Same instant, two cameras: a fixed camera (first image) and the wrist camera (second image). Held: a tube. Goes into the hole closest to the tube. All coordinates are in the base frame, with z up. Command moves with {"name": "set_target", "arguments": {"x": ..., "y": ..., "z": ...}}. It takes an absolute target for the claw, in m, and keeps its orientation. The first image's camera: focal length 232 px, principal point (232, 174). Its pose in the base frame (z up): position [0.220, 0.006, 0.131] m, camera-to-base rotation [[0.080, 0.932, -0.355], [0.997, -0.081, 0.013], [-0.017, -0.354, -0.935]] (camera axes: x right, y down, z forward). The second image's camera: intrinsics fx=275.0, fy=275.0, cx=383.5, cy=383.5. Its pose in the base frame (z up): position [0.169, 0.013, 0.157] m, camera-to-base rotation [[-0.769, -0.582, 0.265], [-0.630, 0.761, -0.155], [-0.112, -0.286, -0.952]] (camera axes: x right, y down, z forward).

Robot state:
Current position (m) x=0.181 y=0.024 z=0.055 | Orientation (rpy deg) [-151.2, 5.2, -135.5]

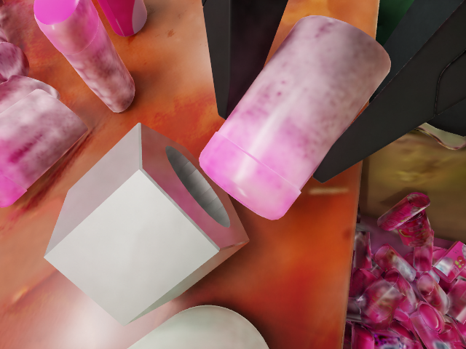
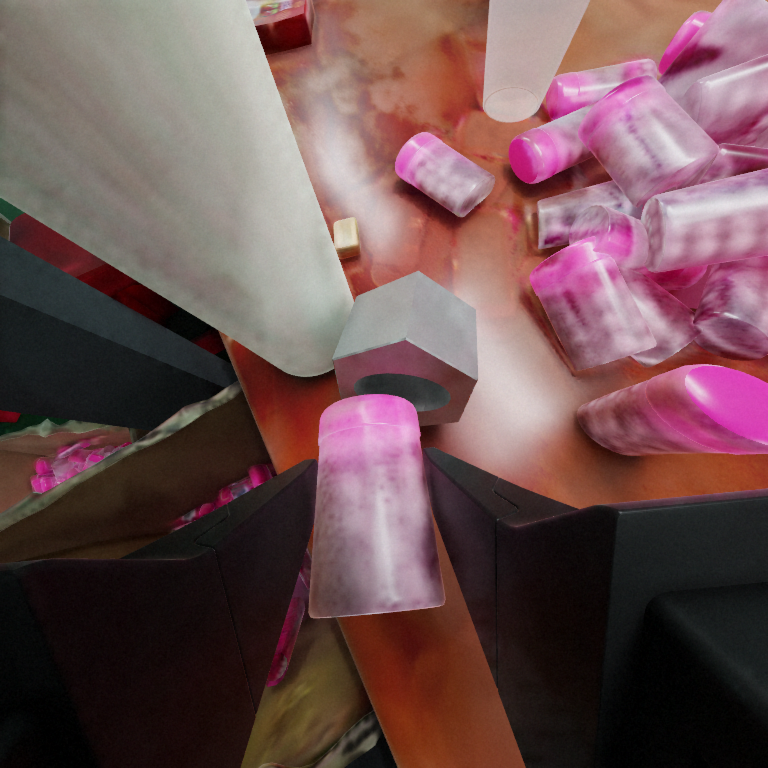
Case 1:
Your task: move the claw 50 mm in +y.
{"name": "set_target", "arguments": {"x": 0.181, "y": 0.074, "z": 0.055}}
